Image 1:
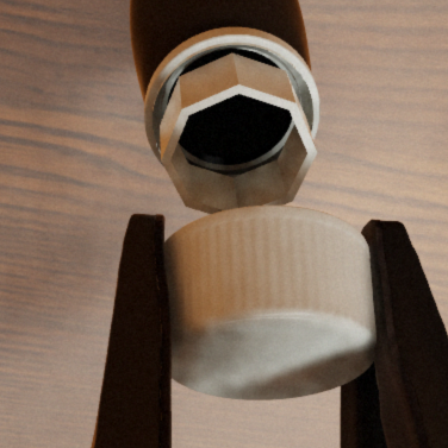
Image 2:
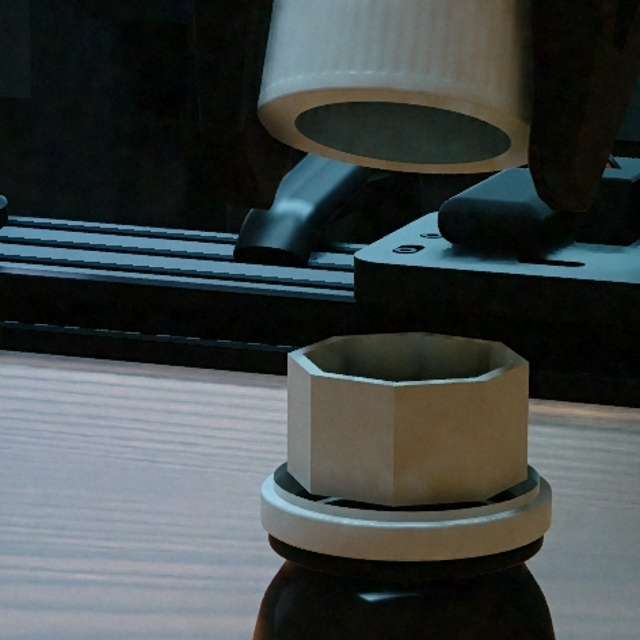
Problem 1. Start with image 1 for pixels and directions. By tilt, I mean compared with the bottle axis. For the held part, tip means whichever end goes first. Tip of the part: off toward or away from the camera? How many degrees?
Toward, 25°
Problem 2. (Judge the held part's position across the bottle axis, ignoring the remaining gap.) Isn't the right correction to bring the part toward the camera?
Yes
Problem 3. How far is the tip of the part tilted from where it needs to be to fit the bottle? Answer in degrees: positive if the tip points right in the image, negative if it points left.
+6°
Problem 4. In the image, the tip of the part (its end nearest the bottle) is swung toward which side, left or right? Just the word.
right
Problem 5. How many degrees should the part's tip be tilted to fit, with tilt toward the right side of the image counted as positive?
-6°
